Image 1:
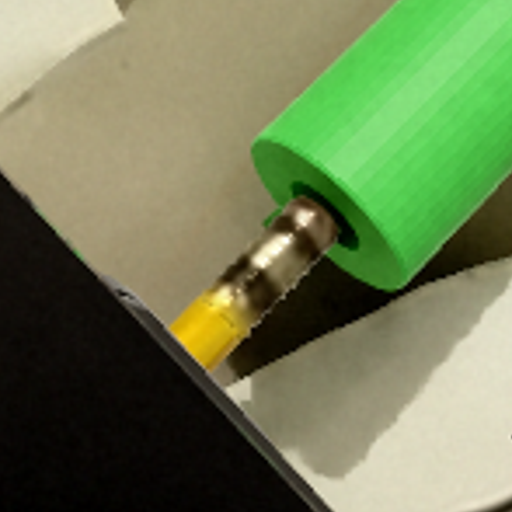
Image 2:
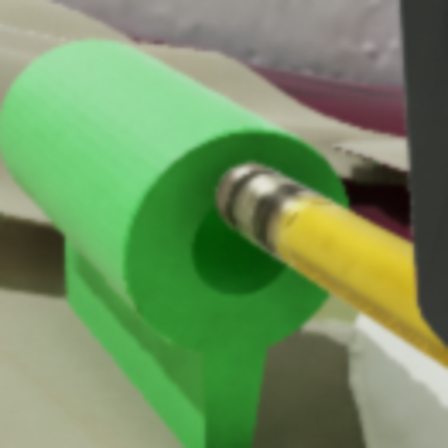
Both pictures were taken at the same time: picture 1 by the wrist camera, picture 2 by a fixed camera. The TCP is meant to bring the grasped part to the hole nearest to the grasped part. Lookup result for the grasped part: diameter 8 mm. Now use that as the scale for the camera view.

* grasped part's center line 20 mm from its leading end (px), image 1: (213, 325)
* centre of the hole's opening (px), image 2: (244, 244)
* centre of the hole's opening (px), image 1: (324, 216)
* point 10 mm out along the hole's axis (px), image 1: (273, 267)
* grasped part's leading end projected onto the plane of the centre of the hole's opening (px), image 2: (237, 188)
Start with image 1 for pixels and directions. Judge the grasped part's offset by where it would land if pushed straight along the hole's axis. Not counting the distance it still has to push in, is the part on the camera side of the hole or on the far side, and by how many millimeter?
On the camera side, 7.0 mm.
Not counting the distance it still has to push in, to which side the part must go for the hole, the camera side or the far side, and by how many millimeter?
To the far side, 7.0 mm.
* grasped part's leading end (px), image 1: (318, 216)
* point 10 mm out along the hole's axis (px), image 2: (278, 270)
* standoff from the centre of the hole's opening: 2.7 mm
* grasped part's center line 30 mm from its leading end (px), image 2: (366, 266)
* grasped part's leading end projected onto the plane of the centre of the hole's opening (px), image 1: (332, 201)
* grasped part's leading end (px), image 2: (245, 195)
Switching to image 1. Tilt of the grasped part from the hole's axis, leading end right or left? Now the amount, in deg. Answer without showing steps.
left, 1 deg
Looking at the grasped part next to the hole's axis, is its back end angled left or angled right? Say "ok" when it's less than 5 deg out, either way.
ok
